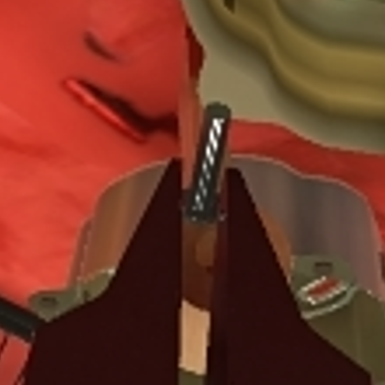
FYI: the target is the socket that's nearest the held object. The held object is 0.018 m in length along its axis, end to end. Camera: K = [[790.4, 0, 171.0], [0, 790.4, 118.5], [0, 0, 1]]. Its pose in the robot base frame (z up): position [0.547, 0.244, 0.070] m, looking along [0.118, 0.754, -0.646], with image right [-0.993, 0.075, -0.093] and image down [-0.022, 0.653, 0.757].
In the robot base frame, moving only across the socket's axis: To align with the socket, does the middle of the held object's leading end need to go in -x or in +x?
-x

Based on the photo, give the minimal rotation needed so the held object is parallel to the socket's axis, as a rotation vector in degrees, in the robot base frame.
[-10, 1, 2]

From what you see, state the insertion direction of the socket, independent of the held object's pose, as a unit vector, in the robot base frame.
[0.14, 0.99, 0.00]

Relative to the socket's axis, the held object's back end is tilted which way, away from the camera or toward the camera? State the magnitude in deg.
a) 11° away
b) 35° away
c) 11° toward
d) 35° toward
a

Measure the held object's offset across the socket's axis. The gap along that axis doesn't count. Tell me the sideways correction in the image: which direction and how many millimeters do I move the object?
Right, 5 mm

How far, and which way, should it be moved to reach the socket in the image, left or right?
5 mm right

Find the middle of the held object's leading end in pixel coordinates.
(198, 215)

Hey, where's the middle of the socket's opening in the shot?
(224, 252)

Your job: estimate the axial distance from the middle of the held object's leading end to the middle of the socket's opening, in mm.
9

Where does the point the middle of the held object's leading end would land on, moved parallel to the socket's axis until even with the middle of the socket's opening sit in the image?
(192, 251)
